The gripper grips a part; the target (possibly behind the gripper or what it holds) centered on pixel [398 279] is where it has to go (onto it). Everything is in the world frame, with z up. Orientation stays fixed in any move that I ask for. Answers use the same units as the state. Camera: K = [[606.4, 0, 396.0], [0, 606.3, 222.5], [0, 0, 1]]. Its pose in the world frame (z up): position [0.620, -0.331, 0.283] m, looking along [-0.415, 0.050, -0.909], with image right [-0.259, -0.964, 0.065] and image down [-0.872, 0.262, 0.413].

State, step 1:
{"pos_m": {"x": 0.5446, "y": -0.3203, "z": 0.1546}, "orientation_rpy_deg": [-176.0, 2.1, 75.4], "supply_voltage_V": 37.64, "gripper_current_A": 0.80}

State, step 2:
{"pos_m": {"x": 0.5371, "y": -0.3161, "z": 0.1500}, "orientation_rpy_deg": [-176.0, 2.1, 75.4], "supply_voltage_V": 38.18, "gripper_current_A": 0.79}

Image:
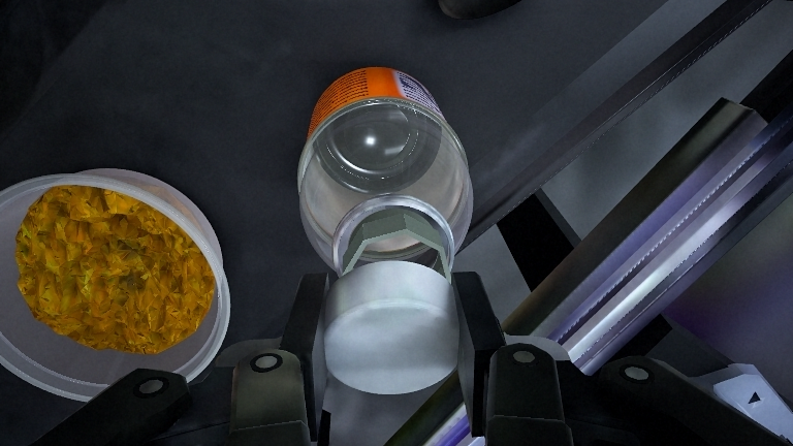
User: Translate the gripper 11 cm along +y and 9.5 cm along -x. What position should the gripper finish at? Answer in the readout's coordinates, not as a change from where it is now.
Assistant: {"x": 0.4421, "y": -0.2061, "z": 0.1500}

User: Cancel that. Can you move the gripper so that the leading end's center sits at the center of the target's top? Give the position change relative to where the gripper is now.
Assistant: {"x": 0.0038, "y": -0.0036, "z": -0.0076}
